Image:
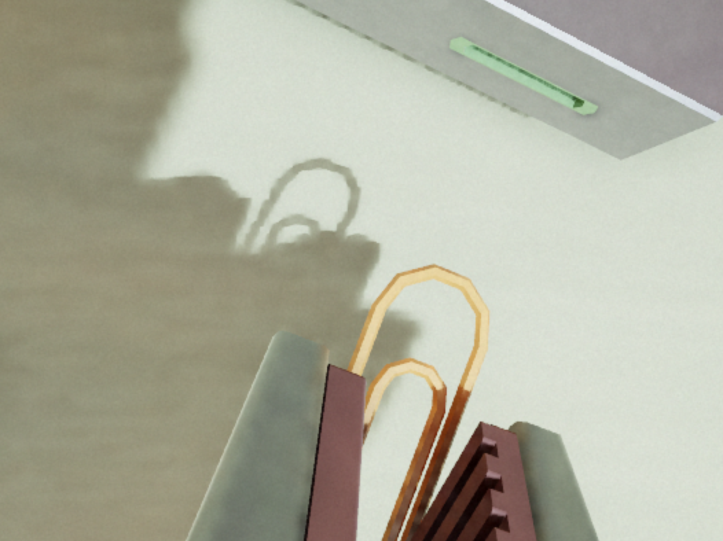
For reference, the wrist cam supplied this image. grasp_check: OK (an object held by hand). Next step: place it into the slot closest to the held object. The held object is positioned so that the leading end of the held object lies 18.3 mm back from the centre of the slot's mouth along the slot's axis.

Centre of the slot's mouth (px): (524, 77)
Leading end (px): (452, 271)
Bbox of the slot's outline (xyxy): [459, 42, 588, 109]
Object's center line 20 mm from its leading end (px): (365, 498)
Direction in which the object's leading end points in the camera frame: [0.35, -0.94, 0.01]
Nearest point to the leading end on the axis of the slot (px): (453, 275)
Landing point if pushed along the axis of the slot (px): (524, 68)
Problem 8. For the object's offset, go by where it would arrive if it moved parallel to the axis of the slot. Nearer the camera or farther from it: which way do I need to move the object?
Farther from it.
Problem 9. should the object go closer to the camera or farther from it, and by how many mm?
farther from the camera, 1.6 mm
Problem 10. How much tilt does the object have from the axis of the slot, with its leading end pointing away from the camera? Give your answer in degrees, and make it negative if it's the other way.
-4.6
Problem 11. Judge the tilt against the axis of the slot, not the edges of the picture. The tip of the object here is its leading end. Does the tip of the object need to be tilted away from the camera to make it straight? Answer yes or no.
yes
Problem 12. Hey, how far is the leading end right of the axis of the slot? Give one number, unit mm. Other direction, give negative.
-0.3
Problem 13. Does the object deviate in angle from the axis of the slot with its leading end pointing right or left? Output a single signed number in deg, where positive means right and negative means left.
+1.1
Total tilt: 4.7°
